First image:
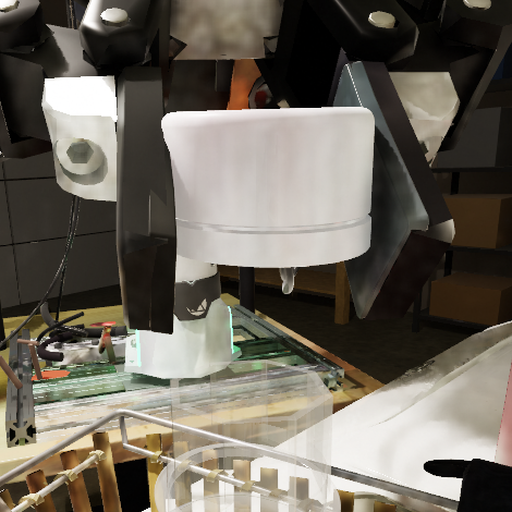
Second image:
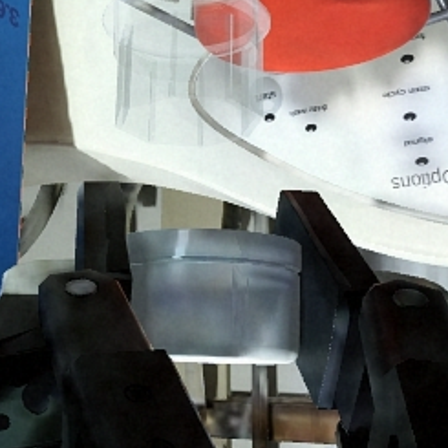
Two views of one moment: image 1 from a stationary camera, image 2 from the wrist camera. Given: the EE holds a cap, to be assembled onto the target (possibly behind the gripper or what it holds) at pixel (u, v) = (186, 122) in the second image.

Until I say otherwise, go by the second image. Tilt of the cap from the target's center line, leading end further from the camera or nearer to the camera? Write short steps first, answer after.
Leading end at [206, 243]
10 mm back along its center line: [205, 303]
If it were straight, that would be at [205, 302]
The difference has a component of 0.8 px further from the camera
At about 1.05 px/mm, that's 0.8 / 1.05 = 0.8 mm
Its rear end leans asin(0.8 / 10) = 5° that way, so its leading end points nearer to the camera
Answer: nearer

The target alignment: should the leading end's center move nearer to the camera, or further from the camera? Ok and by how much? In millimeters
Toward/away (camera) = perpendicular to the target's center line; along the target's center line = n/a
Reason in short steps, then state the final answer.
The second image: leading end at [206, 243], target at [186, 122]
The first image: leading end at [262, 242], target at [246, 387]
Let g be the gap along the axis, d the offset away from the second image's camera, and s the offset to the right in the second image
s ≈ 3.9 mm
In the second image it looks 20.3 mm out along the axis: 0.93 g + 0.36 d = 20.3
In the first image it looks 22.4 mm out along the axis: 0.92 g - 0.37 d + 0.13 s = 22.4
Solving: g = 22.8 mm, d = -2.5 mm
Answer: further, 2.5 mm
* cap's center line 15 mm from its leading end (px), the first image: [264, 141]
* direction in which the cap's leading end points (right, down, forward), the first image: [0.03, 0.94, 0.34]
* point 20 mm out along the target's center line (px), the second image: [183, 231]
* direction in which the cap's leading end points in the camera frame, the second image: [0.05, -0.98, 0.18]
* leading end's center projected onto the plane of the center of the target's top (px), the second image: [208, 117]
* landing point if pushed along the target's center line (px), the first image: [263, 378]
